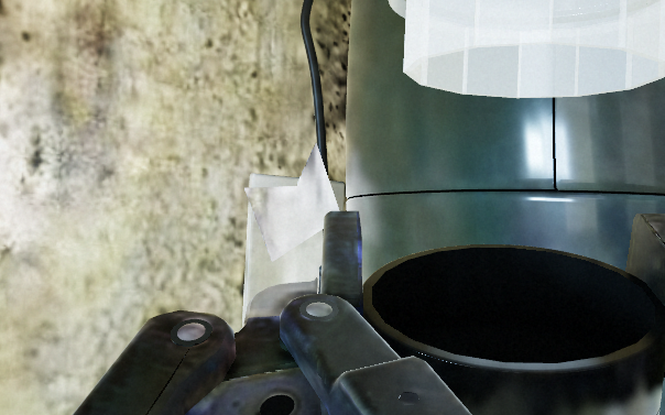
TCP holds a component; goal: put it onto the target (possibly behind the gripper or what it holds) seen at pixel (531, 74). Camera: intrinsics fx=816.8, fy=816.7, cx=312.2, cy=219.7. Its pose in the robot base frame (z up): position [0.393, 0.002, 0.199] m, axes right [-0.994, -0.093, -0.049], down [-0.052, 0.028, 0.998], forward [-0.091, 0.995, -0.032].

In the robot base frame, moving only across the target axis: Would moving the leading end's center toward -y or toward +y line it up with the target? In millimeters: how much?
+y, 4.9 mm
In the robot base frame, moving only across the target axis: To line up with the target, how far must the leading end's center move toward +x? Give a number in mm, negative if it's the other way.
-4.5
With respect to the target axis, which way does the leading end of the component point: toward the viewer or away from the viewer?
Toward
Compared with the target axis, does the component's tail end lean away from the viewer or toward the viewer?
Away
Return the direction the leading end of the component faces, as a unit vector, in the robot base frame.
[0.11, -0.35, -0.93]
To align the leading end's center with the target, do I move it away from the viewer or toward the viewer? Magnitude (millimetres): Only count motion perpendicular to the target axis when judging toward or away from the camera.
Away, 6.2 mm
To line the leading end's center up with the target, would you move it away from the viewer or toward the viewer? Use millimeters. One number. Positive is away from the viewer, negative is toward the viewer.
6.2
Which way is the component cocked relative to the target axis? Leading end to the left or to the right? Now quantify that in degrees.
Right, 1°
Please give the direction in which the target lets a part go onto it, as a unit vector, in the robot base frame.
[0.00, 0.00, -1.00]
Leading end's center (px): (508, 296)
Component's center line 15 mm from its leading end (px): (504, 368)
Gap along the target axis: 42.5 mm
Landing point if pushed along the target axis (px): (517, 67)
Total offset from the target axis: 6.7 mm
